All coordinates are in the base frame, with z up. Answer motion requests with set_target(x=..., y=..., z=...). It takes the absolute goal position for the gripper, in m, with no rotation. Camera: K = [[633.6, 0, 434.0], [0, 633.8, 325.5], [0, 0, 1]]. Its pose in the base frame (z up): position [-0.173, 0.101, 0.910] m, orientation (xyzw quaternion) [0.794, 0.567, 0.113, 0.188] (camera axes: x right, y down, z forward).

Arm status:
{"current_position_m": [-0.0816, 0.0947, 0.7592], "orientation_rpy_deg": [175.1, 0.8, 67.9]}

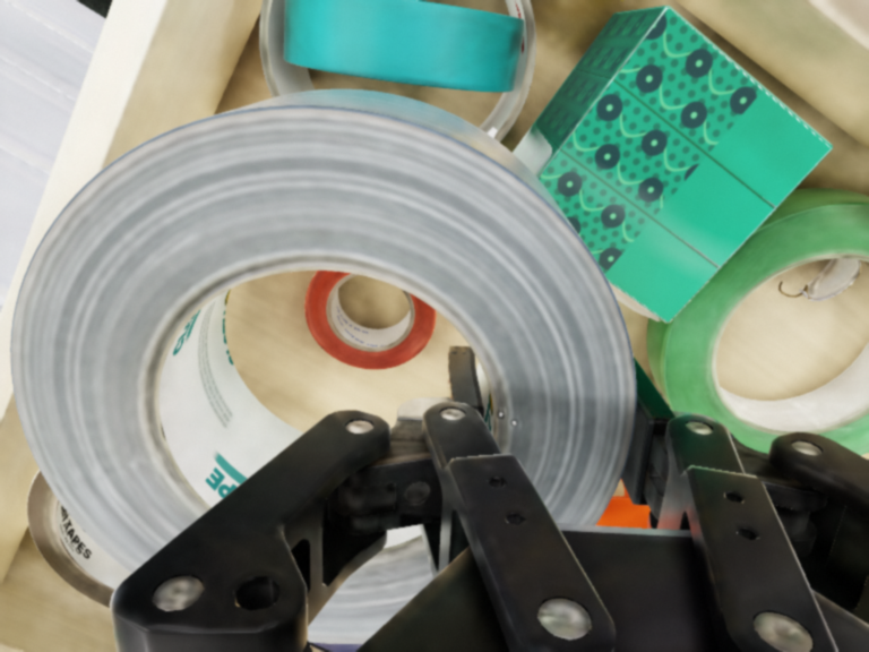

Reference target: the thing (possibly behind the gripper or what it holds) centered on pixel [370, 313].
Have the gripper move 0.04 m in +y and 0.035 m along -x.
set_target(x=-0.1166, y=0.1347, z=0.7592)
